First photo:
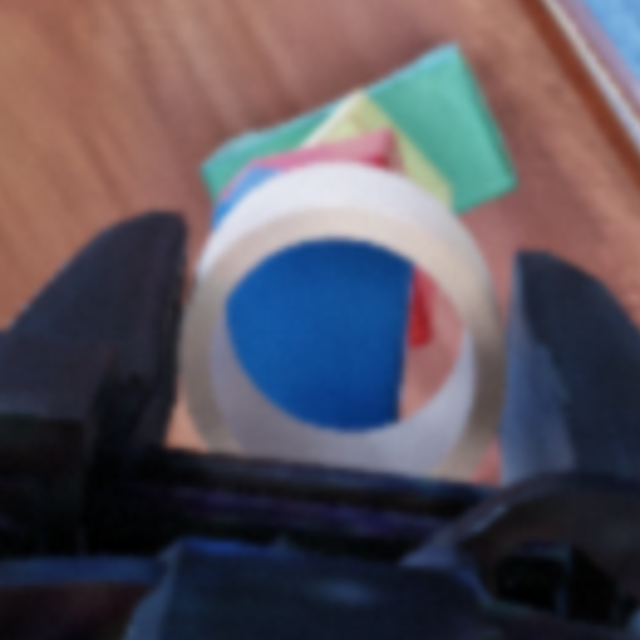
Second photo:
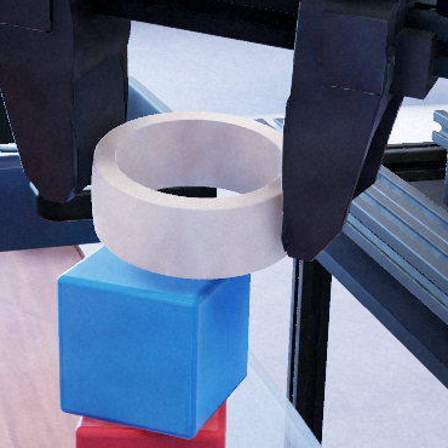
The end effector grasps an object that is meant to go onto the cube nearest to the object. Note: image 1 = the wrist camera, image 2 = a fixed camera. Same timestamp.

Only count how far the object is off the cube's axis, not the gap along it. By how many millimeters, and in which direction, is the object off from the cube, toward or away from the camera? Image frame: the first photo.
6.5 mm toward the camera
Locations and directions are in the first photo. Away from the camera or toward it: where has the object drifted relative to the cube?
Toward it
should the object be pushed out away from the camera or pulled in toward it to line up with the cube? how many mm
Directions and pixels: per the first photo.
pushed out away from the camera, 6.5 mm
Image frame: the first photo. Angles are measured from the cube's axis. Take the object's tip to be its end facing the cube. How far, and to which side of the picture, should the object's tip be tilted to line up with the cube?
6.3° to the right
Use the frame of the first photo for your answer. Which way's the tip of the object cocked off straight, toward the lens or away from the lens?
Toward
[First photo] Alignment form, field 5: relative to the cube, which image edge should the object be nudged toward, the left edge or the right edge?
Left edge
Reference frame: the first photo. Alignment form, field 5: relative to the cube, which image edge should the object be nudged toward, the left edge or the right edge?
Left edge
